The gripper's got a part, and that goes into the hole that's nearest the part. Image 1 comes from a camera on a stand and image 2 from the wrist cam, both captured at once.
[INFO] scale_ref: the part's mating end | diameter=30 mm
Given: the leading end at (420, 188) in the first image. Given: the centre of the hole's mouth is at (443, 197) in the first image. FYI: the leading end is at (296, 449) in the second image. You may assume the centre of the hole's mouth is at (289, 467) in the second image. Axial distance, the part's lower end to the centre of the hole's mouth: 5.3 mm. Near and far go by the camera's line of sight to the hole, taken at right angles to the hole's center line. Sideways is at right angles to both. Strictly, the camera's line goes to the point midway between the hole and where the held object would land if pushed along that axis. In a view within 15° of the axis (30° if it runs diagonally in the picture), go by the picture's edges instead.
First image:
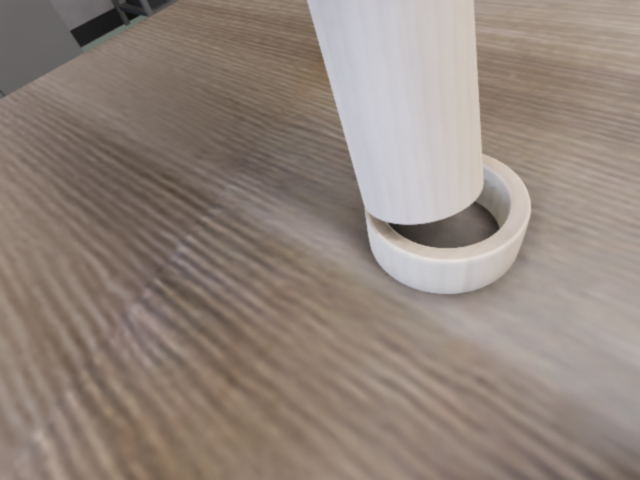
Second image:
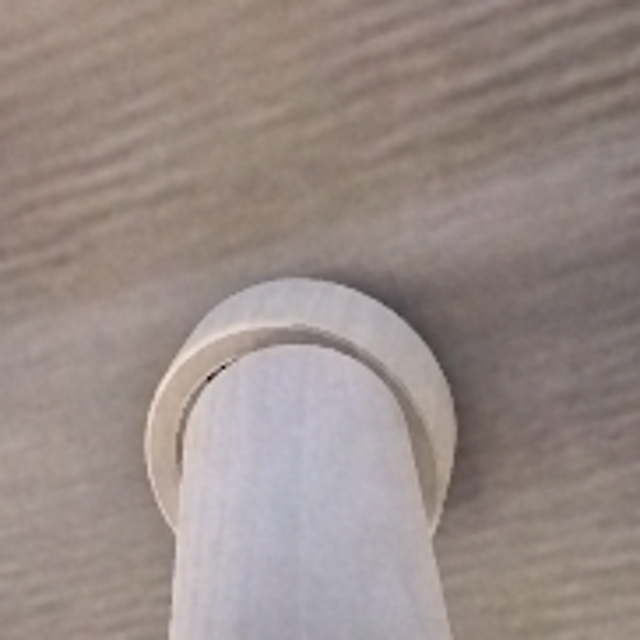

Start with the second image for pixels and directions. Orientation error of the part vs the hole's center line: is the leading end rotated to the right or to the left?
left
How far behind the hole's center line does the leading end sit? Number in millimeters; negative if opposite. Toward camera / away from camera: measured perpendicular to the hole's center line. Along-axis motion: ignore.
-6
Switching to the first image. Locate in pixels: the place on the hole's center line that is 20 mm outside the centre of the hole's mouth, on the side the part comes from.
(447, 135)
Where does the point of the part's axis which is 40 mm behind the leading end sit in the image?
(392, 18)
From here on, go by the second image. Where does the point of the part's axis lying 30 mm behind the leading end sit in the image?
(305, 592)
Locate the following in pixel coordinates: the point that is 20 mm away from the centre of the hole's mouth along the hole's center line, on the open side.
(254, 551)
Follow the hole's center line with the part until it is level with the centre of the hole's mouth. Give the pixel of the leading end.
(304, 430)
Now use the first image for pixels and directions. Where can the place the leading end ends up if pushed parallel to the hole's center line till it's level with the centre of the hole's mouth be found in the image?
(420, 202)
